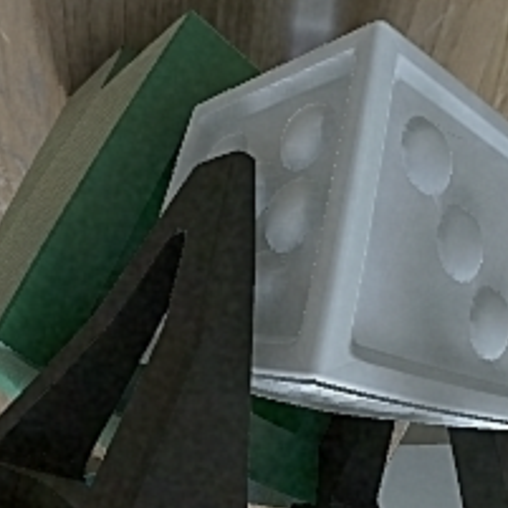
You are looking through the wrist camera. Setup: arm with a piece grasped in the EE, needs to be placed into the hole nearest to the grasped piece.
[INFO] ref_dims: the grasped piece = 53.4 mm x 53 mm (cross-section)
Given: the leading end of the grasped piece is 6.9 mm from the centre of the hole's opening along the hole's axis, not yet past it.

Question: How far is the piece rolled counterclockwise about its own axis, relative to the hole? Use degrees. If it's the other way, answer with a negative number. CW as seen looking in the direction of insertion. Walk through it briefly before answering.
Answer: Across its leading end, its midline runs from [232, 389] to [287, 157]
Matched to the hole, that would run from [209, 379] to [305, 170]
So it's rolled about 13° counterclockwise
=> 13

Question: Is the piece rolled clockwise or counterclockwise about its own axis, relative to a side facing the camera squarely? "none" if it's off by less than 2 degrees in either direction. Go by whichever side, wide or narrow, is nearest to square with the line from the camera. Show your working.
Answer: Across its leading end, its midline runs from [232, 389] to [287, 157]
Square to the camera, that would run from [272, 389] to [250, 146]
So it's rolled about 23° clockwise
=> clockwise

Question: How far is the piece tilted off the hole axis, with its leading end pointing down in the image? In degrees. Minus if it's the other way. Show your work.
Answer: Leading end at [261, 268]
50 mm back along its center line: [453, 246]
If it were straight, that would be at [453, 204]
The difference has a component of 39.4 px down in the image
At about 6.22 px/mm, that's 39.4 / 6.22 = 6.3 mm
Its back end leans asin(6.3 / 50) = 7° that way, so its leading end points up in the image
=> -7

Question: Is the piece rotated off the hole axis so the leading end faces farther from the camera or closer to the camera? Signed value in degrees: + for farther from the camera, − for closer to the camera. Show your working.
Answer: If it were straight, the piece would be seen about 40° from end-on
It's seen about 37° from end-on
Its back end leans 40 - 37 = 3° closer to the camera, so its leading end points farther from the camera
=> 3

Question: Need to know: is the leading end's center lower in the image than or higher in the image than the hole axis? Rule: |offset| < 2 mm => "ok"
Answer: ok
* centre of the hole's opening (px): [243, 274]
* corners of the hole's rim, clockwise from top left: [195, 111], [354, 238], [297, 435], [87, 318]
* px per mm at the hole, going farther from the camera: 3.5
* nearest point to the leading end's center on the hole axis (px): [262, 268]
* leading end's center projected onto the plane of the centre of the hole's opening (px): [241, 273]
